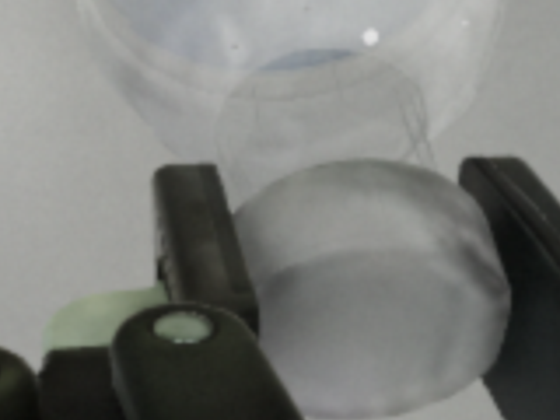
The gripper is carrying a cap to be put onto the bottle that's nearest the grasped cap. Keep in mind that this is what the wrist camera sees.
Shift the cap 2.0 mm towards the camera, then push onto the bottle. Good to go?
No. Swing the cap's back end 7 degrees towards the camera, pivoting on its leading end. Then make that move, and push it straight on.
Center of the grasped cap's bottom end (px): [347, 251]
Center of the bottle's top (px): [330, 183]
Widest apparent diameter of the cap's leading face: 280 px
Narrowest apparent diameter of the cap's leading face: 180 px
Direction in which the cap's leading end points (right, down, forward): [0.00, -0.65, 0.76]
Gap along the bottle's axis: 9.1 mm
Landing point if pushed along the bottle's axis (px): [336, 197]
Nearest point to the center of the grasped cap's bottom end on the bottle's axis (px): [341, 237]
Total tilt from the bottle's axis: 8 degrees
